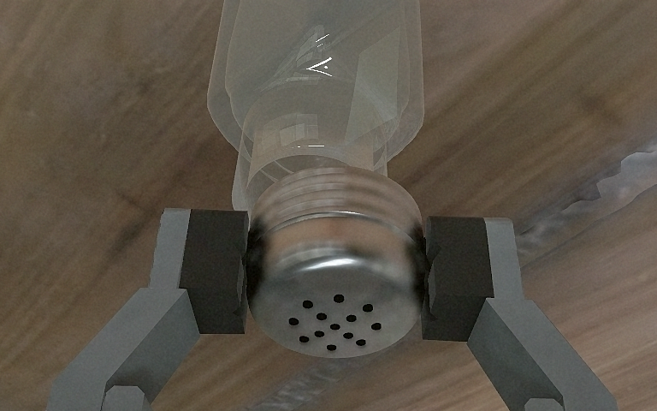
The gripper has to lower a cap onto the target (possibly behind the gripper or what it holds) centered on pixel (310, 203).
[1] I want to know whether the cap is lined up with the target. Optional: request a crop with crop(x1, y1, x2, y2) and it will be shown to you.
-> crop(130, 1, 540, 411)
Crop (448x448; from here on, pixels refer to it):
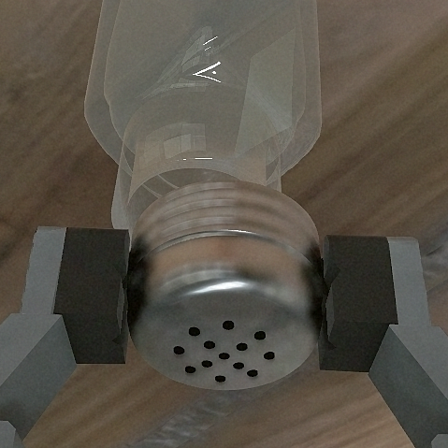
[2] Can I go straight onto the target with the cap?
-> No. Shift the cap 5 mm left and 2 mm closer to the camera. Then guide it straight on.
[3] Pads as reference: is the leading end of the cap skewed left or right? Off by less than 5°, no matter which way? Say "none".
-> none
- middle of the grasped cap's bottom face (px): (225, 249)
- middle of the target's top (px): (196, 221)
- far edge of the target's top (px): (195, 277)
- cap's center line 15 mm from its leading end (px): (224, 317)
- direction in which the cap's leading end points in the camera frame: [0.01, -0.71, 0.70]
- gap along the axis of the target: 5 mm
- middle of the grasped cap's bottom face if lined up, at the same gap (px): (195, 240)
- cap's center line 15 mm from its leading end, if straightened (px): (223, 317)
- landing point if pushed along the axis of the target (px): (225, 230)
